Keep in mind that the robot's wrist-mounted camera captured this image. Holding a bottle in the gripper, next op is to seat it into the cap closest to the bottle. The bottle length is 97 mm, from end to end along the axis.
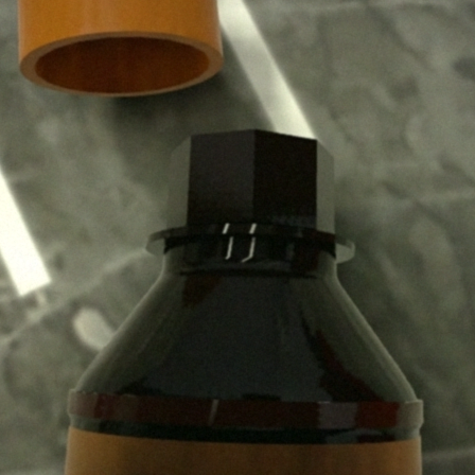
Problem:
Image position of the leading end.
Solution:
[252, 154]
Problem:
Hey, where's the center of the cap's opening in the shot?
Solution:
[124, 68]
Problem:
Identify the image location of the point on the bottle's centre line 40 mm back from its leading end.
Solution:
[243, 458]
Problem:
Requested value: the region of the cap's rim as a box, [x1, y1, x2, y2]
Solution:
[33, 36, 208, 93]
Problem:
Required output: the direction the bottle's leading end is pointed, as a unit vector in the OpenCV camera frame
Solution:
[0.03, -0.96, 0.27]
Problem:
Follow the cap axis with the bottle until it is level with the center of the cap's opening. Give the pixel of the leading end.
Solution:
[244, 61]
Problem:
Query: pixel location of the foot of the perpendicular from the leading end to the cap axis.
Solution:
[130, 162]
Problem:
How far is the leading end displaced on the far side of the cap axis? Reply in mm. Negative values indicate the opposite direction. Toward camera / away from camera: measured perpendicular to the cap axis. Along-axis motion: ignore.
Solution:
0.3
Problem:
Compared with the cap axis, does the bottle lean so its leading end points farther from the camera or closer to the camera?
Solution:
farther
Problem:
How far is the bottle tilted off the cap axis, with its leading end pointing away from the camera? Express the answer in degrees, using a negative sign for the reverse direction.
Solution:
6
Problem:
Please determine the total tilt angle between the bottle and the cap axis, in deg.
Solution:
10°
